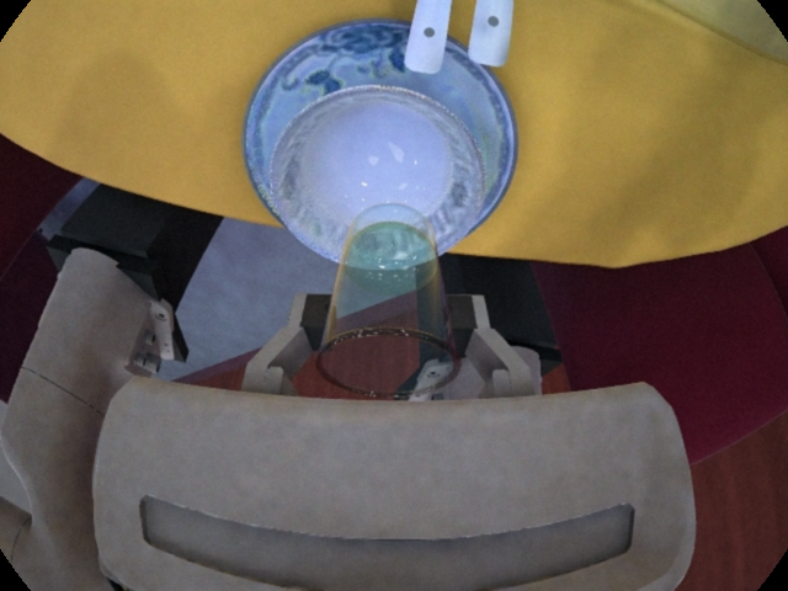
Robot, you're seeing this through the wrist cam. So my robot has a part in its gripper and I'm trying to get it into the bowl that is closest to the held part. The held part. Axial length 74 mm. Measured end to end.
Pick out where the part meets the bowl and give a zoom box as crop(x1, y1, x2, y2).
crop(160, 10, 650, 500)
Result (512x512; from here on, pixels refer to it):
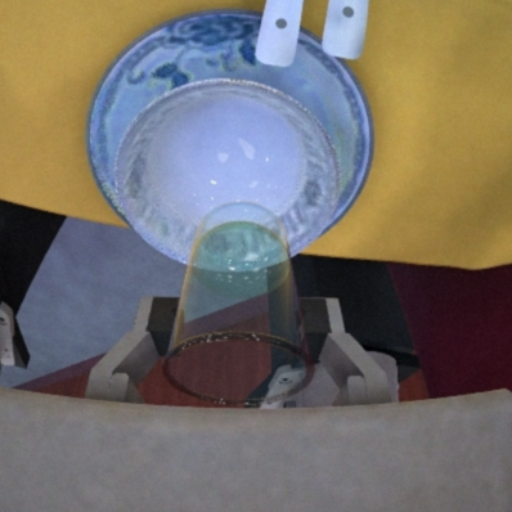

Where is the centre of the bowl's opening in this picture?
[226, 192]

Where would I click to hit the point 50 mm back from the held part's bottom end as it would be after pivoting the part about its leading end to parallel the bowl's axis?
[240, 322]

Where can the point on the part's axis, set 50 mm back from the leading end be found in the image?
[239, 321]

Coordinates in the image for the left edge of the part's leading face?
[199, 233]

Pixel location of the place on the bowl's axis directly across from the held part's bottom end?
[224, 215]

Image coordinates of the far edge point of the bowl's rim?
[224, 270]

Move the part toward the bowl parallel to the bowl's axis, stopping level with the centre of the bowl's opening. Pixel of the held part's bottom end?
[241, 211]

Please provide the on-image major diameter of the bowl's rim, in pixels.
219 px

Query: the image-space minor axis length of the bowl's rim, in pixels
184 px

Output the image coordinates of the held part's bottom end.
[241, 234]

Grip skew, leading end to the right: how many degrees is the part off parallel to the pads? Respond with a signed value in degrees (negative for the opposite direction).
0

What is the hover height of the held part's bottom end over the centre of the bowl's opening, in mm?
19 mm

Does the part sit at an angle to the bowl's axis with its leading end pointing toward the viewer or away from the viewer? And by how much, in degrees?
0°

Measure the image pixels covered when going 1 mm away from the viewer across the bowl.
1.7

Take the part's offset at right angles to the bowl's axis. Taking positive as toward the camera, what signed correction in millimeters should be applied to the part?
+11 mm

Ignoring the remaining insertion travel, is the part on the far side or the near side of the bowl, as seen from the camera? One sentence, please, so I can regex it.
It is on the far side.
